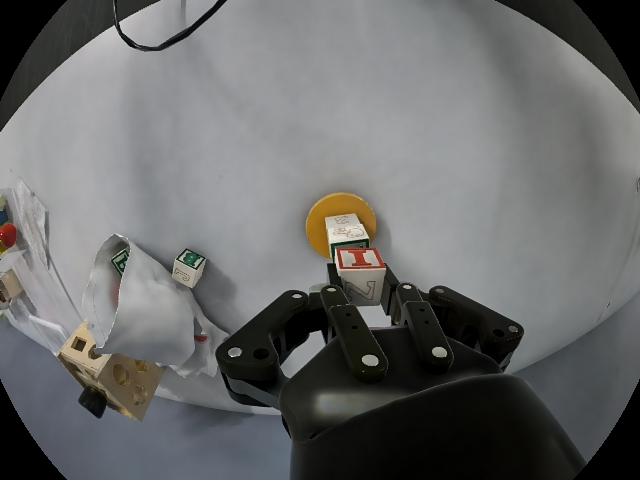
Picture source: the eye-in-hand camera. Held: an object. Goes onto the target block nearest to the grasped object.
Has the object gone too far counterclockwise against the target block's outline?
No
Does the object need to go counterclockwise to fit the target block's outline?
Yes
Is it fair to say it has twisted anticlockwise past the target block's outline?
No
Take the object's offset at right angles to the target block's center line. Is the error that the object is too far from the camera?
Yes
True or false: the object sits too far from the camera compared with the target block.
True
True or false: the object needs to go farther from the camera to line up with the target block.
False
